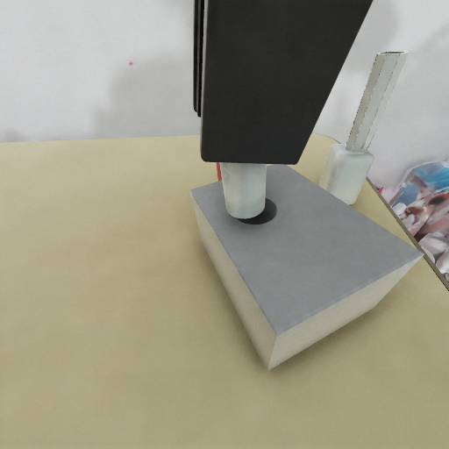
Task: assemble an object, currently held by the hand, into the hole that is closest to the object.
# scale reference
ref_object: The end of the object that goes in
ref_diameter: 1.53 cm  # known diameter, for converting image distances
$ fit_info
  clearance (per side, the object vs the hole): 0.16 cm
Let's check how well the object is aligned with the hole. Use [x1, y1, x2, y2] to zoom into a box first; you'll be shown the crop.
[190, 150, 310, 270]
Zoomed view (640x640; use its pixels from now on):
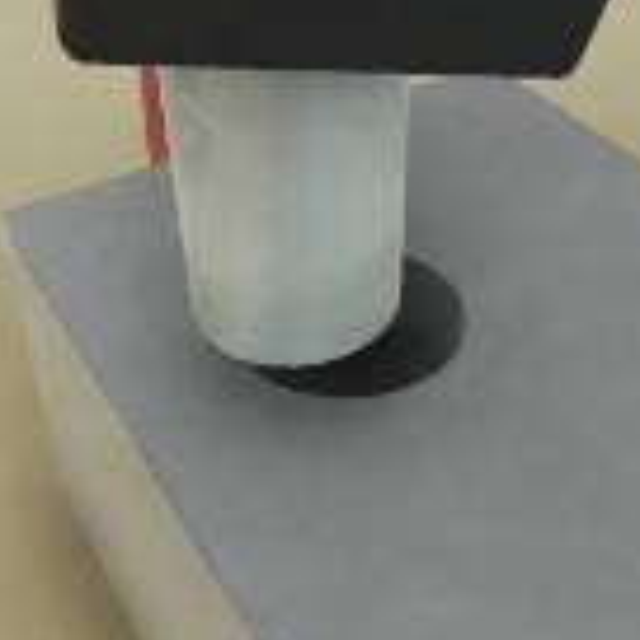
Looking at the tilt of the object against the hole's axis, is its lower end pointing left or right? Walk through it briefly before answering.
Lower end at [296, 310]
10 mm back along its center line: [289, 200]
If it were straight, that would be at [295, 195]
The difference has a component of 5.5 px left
At about 14.97 px/mm, that's 5.5 / 14.97 = 0.4 mm
Its top leans asin(0.4 / 10) = 2° that way, so its lower end points right
Final answer: Right
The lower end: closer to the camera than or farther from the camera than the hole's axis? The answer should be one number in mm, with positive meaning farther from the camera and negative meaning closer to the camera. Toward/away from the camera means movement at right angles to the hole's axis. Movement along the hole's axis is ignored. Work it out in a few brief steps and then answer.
Lower end at [296, 310], hole at [343, 315]
Gap along the axis ≈ 2.6 mm
Pushed straight in, it lands at [297, 337]
Its miss has a component of 21.8 px closer to the camera
Scale that way ≈ 8.4 px/mm
Offset = 21.8 / 8.4 = 2.6 mm
Final answer: -2.6
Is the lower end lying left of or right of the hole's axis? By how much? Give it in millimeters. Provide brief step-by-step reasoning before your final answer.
Lower end at [296, 310], hole at [343, 315]
Gap along the axis ≈ 2.6 mm
Pushed straight in, it lands at [297, 337]
Its miss has a component of 46.4 px left
Scale that way ≈ 13.29 px/mm
Offset = 46.4 / 13.29 = 3.5 mm
Final answer: Left, 3.5 mm
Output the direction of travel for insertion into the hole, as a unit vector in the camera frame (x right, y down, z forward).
[0.08, 0.73, 0.68]
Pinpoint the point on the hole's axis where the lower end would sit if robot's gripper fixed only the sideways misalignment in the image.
[344, 288]
